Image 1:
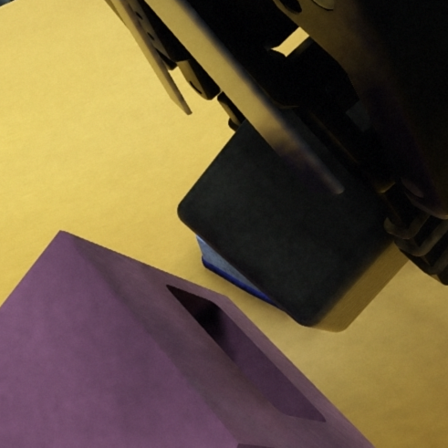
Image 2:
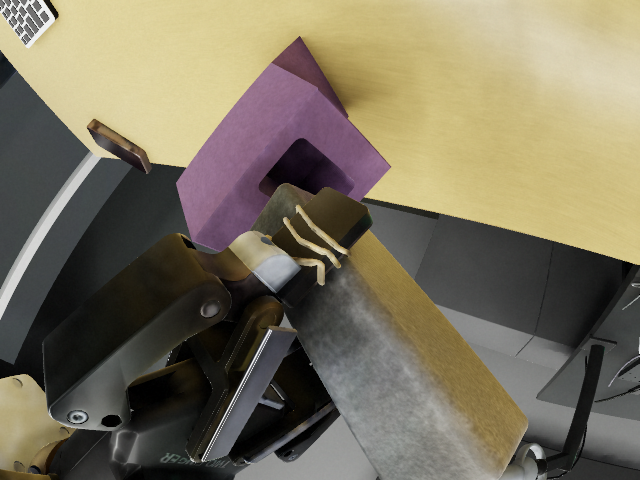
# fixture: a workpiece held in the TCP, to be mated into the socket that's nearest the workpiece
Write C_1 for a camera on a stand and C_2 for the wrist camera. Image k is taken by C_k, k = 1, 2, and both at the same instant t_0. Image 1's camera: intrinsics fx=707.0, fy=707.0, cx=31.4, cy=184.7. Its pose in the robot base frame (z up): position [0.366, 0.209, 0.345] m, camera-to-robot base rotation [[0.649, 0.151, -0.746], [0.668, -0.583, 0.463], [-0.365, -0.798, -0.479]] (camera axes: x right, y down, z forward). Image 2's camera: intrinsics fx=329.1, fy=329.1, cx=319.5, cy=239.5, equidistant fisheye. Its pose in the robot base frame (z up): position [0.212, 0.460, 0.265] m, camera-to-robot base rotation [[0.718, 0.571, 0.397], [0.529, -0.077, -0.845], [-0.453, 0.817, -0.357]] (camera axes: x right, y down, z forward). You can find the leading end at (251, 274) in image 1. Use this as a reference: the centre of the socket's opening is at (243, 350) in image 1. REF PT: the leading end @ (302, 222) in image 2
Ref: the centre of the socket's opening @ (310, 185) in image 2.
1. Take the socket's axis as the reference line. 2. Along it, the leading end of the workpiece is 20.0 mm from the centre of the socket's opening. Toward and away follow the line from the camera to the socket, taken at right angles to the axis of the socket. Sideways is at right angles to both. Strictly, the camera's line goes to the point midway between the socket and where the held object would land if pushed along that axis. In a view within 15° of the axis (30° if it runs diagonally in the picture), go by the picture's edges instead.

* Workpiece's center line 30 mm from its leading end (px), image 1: (322, 190)
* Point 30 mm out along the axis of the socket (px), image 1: (312, 273)
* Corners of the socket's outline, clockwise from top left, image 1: (161, 281), (215, 302), (331, 423), (280, 414)
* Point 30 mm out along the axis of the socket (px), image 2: (340, 218)
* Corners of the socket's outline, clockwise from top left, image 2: (300, 134), (357, 183), (319, 226), (254, 188)
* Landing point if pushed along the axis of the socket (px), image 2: (285, 199)
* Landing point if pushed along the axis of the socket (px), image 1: (205, 326)
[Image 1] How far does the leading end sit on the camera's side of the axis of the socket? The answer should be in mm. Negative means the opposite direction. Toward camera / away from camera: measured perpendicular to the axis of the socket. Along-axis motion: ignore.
9.2
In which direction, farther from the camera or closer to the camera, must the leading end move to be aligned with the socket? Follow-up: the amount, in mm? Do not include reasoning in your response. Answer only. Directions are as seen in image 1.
Farther, 9.2 mm
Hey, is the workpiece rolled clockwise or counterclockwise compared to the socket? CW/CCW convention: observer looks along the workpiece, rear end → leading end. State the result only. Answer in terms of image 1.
Counterclockwise
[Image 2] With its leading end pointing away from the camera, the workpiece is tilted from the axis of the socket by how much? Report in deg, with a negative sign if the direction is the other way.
1
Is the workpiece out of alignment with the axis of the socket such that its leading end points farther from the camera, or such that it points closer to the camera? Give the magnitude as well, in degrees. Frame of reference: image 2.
Farther, 1°
